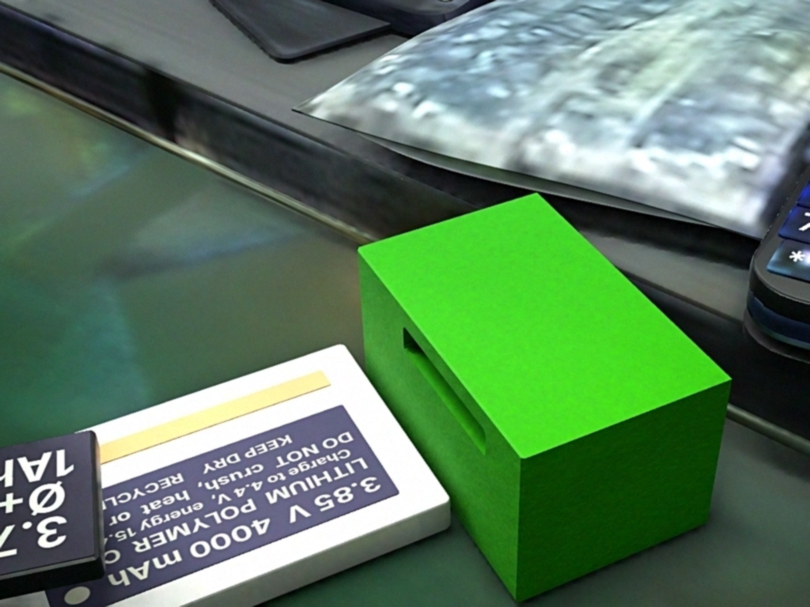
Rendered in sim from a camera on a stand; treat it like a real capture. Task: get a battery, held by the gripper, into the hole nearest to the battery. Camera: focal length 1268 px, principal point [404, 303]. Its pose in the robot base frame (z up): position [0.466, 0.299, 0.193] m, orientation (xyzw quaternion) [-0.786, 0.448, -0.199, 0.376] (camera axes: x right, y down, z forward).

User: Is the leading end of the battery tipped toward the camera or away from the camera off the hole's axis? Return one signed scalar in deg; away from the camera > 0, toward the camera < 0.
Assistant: -10
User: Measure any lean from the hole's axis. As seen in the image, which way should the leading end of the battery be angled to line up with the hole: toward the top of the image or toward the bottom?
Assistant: top
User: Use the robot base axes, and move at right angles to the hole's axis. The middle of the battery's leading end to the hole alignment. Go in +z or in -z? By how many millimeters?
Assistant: +z, 0.9 mm
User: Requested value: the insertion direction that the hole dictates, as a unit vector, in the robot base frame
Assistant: [0.84, -0.54, 0.00]
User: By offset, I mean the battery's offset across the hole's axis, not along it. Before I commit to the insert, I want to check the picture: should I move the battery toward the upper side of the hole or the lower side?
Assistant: Move it toward the lower side in the picture.
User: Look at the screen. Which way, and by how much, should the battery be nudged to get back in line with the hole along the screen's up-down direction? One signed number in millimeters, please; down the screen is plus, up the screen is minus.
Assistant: +1.7 mm
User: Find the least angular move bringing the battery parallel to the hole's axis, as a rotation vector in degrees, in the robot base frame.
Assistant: [1, 1, 13]
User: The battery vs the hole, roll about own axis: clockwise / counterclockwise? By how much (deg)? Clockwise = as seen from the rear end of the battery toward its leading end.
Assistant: Counterclockwise, 2°
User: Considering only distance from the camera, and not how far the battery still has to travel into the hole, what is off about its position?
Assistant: It is too far from the camera
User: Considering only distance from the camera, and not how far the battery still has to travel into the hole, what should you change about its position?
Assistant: Move it closer to the camera
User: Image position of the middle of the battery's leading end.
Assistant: [100, 498]
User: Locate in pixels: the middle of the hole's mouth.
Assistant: [442, 388]
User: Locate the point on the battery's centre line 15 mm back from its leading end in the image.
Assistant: [11, 516]
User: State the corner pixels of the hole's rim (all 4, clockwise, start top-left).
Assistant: [402, 324], [485, 431], [485, 457], [403, 349]
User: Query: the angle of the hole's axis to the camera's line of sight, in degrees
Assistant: 71°
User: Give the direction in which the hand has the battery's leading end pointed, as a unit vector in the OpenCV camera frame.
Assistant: [0.97, -0.18, 0.14]
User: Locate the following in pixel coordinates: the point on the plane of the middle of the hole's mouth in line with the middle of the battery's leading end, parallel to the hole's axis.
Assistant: [434, 381]
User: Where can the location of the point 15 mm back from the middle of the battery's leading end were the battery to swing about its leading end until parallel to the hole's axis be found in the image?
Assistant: [13, 529]
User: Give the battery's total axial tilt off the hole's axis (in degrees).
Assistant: 13°
